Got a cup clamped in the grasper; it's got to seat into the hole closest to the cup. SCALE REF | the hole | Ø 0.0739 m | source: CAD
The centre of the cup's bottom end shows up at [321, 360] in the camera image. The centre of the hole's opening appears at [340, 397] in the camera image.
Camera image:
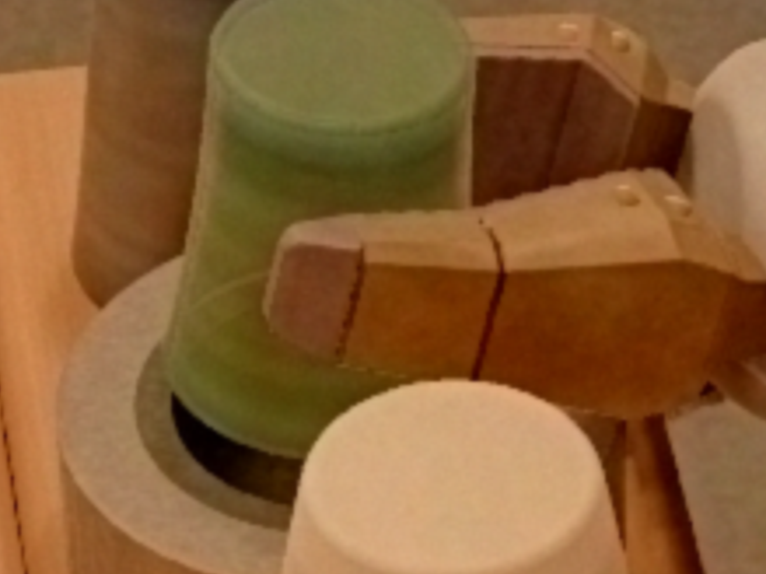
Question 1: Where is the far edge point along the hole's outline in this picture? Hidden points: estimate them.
[336, 289]
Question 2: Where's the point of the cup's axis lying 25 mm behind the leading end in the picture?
[327, 270]
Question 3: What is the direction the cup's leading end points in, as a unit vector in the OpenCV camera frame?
[-0.07, 0.75, 0.66]
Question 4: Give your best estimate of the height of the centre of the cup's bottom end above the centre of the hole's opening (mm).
6
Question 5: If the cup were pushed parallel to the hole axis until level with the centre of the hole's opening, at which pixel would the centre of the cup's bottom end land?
[322, 383]
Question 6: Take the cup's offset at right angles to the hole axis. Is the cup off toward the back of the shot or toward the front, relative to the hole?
Toward the back
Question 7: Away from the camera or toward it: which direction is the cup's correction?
Toward the camera.
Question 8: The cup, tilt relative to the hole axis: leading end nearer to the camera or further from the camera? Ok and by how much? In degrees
1 deg nearer
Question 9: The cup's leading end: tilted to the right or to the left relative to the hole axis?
Left
